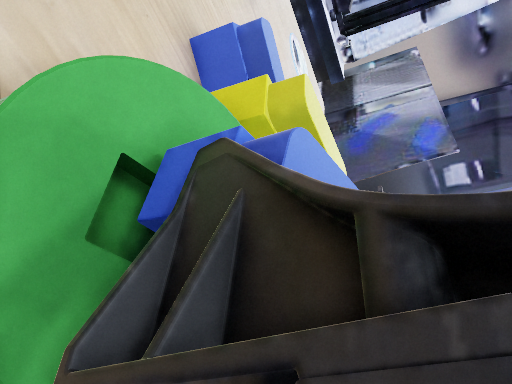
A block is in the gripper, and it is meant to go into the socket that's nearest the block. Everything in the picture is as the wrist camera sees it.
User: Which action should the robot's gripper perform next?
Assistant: Tilt the block's tail end 4 degrees toward the top of the picture, pivoting on its leading end. Move the block 1.6 mm toward the bottom of the picture and 16.1 mm toward the viewer. Then guide it straight in.
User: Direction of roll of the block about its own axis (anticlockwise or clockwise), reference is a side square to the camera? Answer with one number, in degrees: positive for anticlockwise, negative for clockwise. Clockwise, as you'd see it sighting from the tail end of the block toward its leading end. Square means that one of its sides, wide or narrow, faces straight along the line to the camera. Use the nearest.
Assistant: -33
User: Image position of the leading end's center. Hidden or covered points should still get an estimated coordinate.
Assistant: (211, 223)
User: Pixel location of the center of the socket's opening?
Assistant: (178, 235)
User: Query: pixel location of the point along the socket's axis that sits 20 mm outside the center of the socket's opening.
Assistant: (214, 226)
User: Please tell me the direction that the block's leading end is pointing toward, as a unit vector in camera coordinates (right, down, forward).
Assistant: [-0.76, 0.14, 0.63]
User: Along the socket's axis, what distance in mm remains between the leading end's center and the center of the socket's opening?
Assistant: 2.4 mm
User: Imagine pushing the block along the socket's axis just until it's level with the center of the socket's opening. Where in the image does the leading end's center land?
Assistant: (207, 224)
